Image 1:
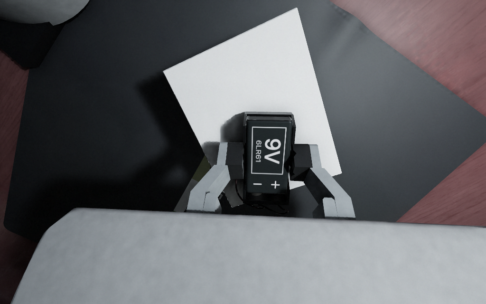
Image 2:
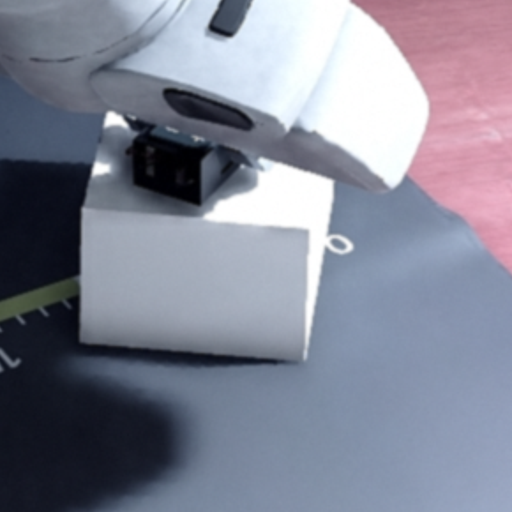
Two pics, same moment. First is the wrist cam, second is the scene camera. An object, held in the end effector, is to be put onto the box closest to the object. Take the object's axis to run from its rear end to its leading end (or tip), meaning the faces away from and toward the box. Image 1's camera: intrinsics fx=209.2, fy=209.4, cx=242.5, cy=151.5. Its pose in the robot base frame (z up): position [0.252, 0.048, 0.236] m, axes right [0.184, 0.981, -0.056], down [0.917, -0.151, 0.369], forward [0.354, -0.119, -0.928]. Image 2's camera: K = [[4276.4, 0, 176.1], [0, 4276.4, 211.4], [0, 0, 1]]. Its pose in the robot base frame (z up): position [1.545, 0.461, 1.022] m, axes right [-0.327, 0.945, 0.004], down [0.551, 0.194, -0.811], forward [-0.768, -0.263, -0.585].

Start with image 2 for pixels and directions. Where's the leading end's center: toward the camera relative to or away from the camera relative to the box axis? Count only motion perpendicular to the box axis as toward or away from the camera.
Toward
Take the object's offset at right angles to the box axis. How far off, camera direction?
18.4 mm too close to the camera.
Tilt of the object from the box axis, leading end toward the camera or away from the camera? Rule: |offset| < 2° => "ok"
ok
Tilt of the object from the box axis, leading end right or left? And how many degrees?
0°
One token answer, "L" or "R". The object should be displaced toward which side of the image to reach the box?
R
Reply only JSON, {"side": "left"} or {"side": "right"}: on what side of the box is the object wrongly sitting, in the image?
{"side": "left"}
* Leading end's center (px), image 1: (266, 152)
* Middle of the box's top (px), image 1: (258, 126)
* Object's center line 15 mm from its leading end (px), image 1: (267, 161)
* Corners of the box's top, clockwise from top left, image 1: (161, 70), (297, 5), (343, 174), (231, 208)
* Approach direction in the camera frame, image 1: [0.06, -0.37, 0.93]
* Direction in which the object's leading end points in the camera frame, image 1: [0.07, -0.36, 0.93]
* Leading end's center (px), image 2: (203, 159)
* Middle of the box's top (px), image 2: (213, 135)
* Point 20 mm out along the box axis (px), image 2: (213, 92)
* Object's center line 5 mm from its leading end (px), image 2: (203, 148)
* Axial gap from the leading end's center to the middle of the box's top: 1.9 mm
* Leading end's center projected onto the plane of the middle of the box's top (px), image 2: (203, 163)
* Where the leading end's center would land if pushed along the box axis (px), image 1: (266, 151)
